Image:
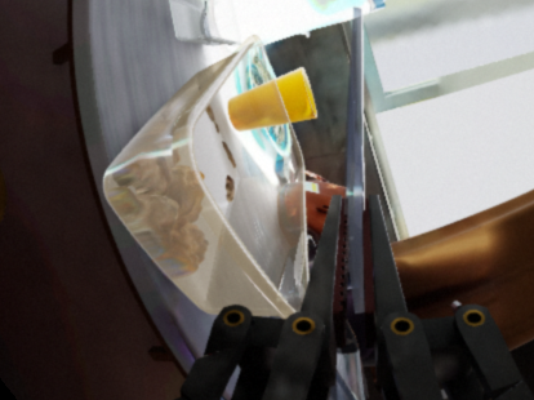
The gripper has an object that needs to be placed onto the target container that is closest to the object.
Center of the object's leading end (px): (351, 148)
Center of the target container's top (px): (272, 154)
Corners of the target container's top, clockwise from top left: (258, 29), (304, 159), (315, 340), (169, 136)
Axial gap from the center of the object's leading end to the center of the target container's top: 68.3 mm
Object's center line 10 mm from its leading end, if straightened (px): (362, 144)
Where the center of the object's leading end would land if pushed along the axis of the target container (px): (277, 168)

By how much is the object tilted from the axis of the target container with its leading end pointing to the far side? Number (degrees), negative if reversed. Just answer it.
1

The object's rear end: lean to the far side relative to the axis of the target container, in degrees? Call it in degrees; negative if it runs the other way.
-1

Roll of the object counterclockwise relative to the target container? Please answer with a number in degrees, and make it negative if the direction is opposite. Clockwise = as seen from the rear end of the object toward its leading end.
14

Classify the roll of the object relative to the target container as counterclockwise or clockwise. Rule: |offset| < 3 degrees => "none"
Counterclockwise

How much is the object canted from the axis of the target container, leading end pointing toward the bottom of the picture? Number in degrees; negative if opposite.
-16

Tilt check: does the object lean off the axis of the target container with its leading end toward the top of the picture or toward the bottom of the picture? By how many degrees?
Up, 16 degrees
